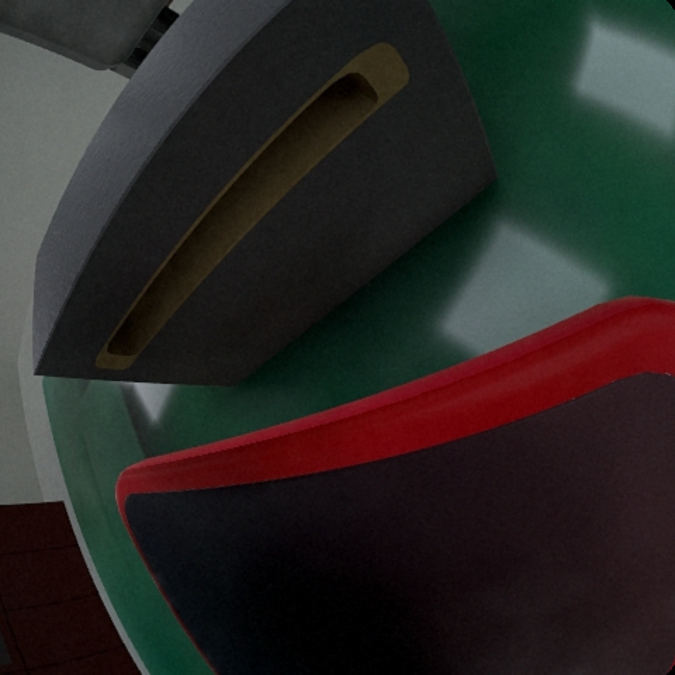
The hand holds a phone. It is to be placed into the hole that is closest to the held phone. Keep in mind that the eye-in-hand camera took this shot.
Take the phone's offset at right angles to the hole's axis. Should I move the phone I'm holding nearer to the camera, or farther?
I should move it farther.
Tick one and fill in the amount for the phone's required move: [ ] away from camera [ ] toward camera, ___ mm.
Away from camera, 14.8 mm
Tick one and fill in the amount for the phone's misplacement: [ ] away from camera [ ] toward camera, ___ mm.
Toward camera, 14.8 mm
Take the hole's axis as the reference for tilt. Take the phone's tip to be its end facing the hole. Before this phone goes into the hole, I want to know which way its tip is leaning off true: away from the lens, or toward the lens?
Toward the lens
